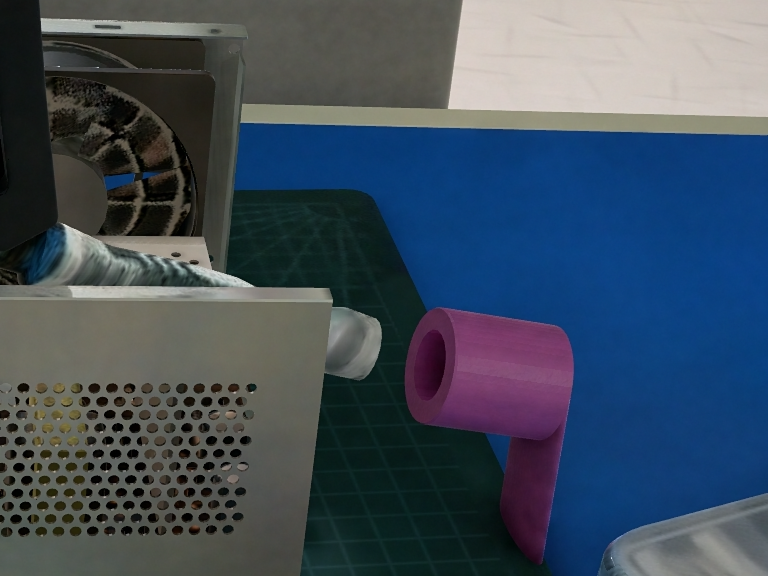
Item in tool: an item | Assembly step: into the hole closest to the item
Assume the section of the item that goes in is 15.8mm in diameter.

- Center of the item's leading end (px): [367, 349]
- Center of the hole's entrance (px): [429, 365]
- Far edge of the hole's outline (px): [414, 363]
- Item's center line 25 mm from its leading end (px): [271, 322]
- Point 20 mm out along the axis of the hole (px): [351, 353]
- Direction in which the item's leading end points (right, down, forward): [0.87, 0.26, 0.42]
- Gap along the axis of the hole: 14.7 mm
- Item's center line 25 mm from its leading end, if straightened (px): [267, 335]
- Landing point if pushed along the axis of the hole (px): [425, 358]
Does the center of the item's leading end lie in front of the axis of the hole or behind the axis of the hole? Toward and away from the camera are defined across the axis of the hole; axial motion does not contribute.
Behind
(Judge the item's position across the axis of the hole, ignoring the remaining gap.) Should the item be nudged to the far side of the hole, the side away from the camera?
No
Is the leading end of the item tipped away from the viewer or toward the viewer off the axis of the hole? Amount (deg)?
1.7° away
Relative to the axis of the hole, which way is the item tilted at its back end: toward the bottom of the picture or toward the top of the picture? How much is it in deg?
7.0° up
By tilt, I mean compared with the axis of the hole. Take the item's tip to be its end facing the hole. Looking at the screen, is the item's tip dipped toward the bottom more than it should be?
Yes
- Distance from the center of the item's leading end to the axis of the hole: 3.4 mm
